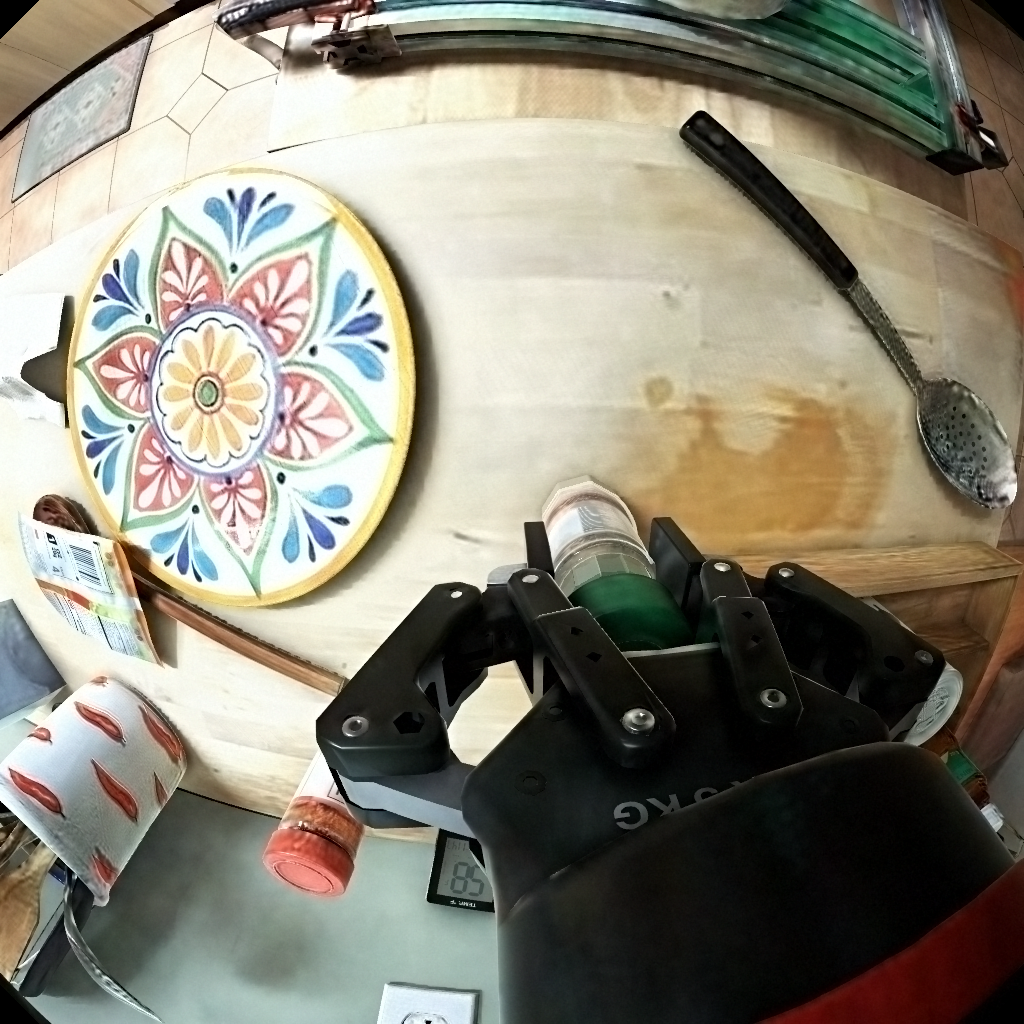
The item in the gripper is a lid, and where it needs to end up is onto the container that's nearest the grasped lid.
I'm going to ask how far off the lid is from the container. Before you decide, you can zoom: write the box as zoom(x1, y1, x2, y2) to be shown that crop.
zoom(520, 510, 710, 700)
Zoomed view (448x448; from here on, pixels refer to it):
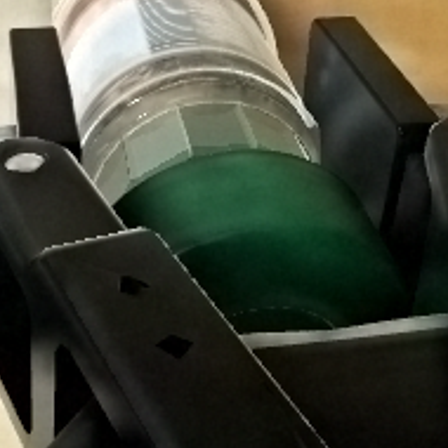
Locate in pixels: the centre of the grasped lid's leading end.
(226, 275)
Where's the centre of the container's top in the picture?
(220, 256)
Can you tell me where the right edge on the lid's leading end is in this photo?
(371, 227)
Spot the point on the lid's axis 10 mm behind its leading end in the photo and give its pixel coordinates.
(241, 326)
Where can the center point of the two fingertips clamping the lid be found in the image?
(180, 78)
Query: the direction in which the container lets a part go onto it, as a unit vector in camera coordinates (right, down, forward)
[0.04, -0.30, 0.95]
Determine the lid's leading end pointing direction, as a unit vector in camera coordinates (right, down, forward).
[-0.01, -0.44, 0.90]
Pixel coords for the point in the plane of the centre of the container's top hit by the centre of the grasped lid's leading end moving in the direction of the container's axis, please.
(216, 242)
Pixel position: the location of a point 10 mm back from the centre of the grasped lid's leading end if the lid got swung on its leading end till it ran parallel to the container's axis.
(238, 317)
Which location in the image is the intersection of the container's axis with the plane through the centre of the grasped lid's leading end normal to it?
(230, 288)
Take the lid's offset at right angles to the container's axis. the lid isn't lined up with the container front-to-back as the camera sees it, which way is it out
forward, toward the camera
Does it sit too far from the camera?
No.
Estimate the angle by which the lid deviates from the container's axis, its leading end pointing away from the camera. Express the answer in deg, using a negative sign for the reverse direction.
-9
